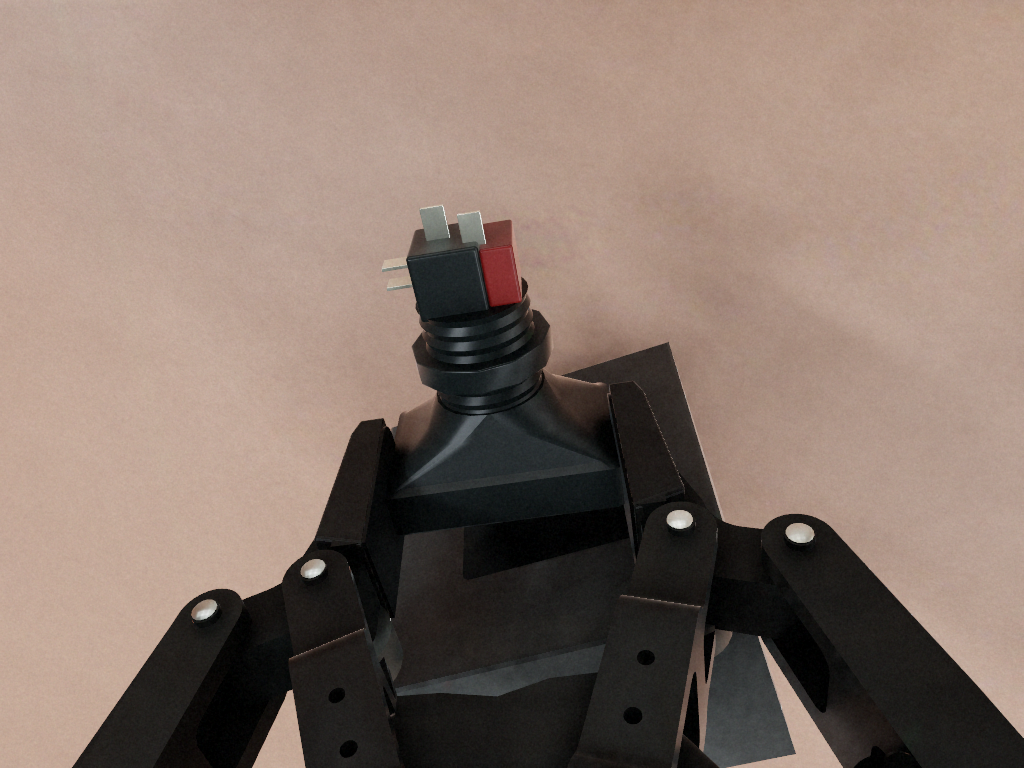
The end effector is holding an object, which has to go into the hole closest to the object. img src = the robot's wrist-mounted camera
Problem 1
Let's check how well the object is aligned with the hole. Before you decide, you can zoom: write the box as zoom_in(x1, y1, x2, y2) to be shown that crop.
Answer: zoom_in(160, 150, 770, 760)
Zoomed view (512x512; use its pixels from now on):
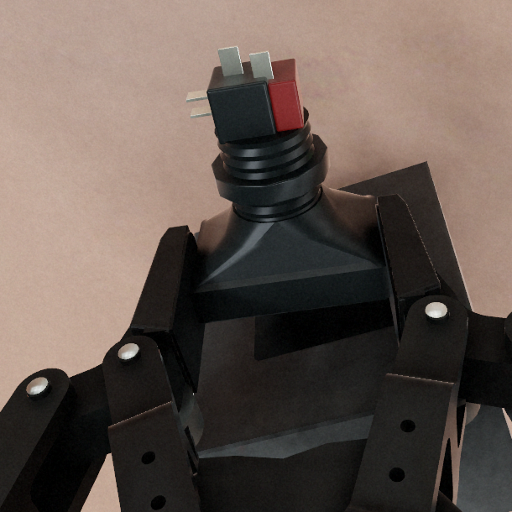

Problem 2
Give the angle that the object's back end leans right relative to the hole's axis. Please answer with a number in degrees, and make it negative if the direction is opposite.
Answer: 13

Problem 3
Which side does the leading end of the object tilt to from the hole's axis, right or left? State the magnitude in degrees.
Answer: left, 13 degrees

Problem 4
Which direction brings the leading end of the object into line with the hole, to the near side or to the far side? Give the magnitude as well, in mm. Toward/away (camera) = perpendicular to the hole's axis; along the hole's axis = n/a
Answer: far side, 3.5 mm

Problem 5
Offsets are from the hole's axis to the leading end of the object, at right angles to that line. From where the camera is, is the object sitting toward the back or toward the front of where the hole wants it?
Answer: front

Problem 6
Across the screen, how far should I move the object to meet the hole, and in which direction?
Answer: 8.3 mm to the right

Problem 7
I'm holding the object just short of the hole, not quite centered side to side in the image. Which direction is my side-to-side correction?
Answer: Rightward.

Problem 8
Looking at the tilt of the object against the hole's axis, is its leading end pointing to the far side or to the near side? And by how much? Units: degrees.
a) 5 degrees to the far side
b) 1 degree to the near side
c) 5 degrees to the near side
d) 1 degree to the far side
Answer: c

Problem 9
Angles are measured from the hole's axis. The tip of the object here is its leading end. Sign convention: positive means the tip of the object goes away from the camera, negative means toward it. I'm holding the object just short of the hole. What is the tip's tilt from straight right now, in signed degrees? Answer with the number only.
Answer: -5

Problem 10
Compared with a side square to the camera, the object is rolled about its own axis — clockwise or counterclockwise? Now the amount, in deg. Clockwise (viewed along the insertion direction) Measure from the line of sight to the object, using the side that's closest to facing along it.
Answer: clockwise, 7 degrees

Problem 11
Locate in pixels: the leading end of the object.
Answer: x=293, y=272

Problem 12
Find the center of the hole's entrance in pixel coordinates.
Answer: x=336, y=291

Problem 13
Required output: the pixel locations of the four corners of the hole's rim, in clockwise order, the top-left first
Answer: x=256, y=272, x=411, y=227, x=433, y=315, x=253, y=362

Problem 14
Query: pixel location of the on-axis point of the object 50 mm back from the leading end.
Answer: x=257, y=104

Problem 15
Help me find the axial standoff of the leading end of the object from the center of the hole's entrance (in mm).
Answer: 17.6 mm

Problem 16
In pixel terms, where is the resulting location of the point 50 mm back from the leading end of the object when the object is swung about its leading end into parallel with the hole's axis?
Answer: x=216, y=128

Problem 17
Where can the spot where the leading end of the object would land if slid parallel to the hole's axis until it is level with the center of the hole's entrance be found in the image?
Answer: x=315, y=312

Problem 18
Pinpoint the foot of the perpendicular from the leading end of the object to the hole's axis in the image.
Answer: x=316, y=250
